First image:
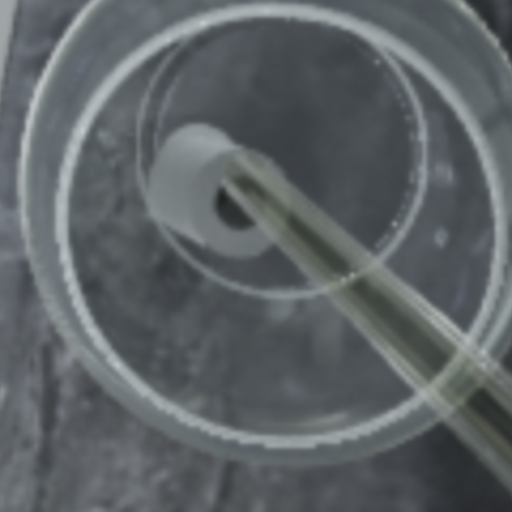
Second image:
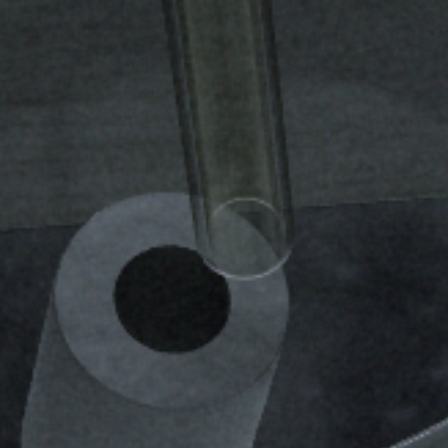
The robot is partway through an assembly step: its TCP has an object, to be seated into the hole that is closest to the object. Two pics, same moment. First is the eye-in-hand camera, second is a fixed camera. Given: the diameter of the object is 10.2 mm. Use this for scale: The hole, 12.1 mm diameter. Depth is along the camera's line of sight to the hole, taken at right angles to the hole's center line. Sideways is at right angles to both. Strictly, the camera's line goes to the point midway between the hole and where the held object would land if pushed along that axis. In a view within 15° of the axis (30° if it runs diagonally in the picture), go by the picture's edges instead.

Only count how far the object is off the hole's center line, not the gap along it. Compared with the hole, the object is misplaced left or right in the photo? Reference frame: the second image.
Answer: Right
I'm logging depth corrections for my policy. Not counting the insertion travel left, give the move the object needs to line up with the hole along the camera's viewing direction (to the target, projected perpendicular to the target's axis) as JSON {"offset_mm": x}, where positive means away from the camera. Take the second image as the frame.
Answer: {"offset_mm": -5.1}
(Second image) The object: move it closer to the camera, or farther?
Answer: Closer
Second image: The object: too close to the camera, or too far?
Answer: Too far
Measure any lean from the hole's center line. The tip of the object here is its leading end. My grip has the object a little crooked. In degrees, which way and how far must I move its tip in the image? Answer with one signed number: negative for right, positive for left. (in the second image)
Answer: 9°
